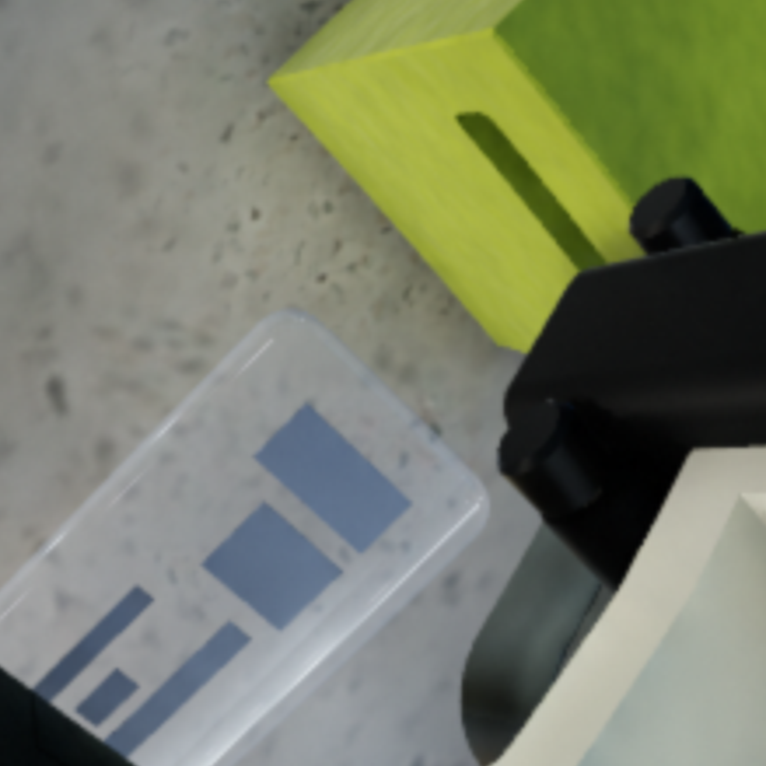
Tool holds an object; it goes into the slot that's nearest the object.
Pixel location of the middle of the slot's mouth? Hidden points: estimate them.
(567, 235)

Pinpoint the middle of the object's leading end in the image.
(402, 400)

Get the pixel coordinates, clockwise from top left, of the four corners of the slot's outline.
(450, 114), (485, 111), (678, 357), (636, 346)

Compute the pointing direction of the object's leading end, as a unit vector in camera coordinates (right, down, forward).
[0.68, -0.70, -0.23]

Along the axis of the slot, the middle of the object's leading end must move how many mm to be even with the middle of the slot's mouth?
30.6 mm

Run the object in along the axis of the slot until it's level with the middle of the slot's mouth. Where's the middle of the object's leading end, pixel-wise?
(575, 221)

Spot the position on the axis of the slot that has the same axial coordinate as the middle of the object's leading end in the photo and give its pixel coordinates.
(400, 409)

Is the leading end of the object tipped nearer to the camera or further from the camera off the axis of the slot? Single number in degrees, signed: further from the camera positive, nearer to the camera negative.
-10

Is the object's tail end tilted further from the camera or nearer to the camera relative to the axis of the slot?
Further

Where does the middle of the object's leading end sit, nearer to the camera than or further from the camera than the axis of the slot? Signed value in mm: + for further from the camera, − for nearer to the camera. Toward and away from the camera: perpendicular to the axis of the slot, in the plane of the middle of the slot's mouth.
-5.9

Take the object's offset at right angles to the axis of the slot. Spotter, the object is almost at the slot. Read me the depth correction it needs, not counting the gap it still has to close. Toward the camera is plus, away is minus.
-5.9 mm

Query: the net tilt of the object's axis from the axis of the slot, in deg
10°
